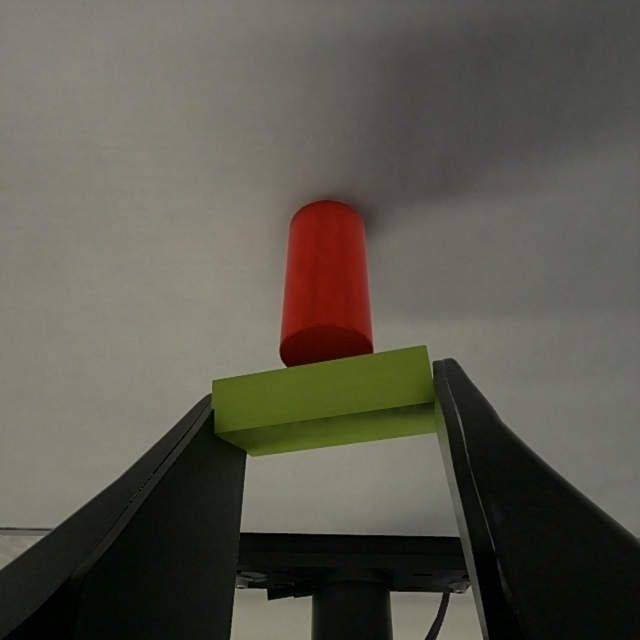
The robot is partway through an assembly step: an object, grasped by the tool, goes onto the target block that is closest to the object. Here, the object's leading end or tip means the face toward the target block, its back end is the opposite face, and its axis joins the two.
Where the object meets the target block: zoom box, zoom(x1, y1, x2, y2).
zoom(180, 200, 530, 550)
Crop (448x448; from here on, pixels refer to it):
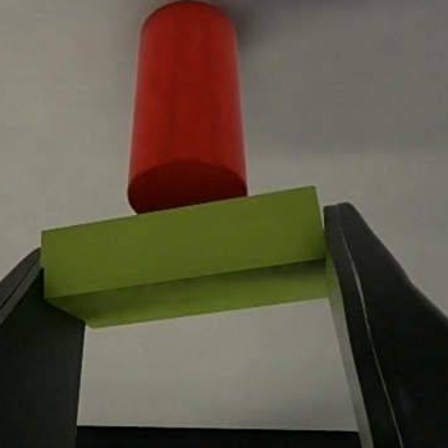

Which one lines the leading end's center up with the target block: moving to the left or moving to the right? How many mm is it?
0.4 mm left

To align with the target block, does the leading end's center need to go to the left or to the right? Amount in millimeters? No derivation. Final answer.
0.4 mm left

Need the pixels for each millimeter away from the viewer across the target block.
3.0

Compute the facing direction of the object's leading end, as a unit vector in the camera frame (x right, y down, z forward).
[-0.07, -0.88, 0.47]

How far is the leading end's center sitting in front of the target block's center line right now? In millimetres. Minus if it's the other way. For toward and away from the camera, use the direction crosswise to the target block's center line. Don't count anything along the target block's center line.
0.2

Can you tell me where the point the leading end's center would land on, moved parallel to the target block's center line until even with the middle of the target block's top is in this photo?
(189, 197)

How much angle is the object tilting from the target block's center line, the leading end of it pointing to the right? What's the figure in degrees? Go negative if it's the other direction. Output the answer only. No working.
-4.5

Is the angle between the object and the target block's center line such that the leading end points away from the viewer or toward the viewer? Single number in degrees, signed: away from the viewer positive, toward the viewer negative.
-13.3

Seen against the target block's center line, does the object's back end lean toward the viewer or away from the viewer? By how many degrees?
13.3° away

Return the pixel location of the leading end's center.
(189, 232)

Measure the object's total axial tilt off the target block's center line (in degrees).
14.0
